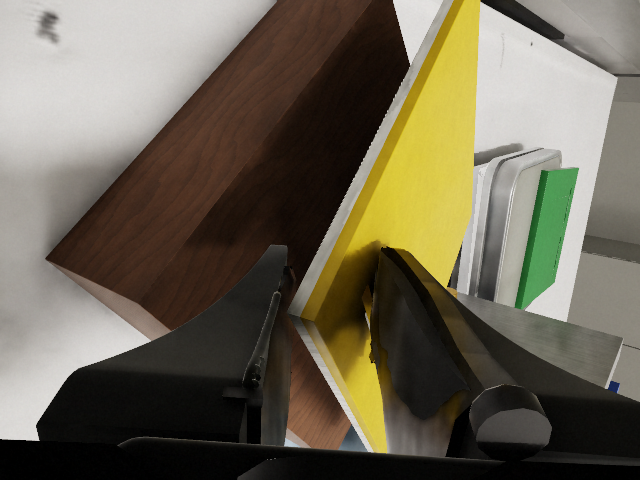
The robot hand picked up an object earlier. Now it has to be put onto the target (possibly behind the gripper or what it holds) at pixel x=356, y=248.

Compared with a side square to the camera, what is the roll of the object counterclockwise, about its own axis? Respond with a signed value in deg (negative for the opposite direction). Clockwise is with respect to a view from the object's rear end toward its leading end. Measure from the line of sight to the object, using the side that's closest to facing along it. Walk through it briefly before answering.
Across its leading end, its midline runs from (342, 409) to (460, 117)
Square to the camera, that would run from (369, 411) to (452, 62)
So it's rolled about 32° clockwise
Final answer: -32
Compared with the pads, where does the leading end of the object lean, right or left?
Left
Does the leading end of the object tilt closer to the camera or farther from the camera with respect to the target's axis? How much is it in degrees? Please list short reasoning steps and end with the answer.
If it were straight, the object would be seen about 65° from end-on
It's seen about 77° from end-on
Its rear end leans 77 - 65 = 12° farther from the camera, so its leading end points closer to the camera
Final answer: Closer, 12°
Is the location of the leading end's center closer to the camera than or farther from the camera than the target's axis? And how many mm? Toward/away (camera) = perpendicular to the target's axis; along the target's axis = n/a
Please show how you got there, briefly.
Leading end at (410, 239), target at (356, 248)
Gap along the axis ≈ 23.2 mm
Pushed straight on, it lands at (353, 226)
Its miss has a component of 8.6 px closer to the camera
Scale that way ≈ 1.41 px/mm
Offset = 8.6 / 1.41 = 6.1 mm
Final answer: Closer, 6.1 mm
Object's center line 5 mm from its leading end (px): (425, 243)
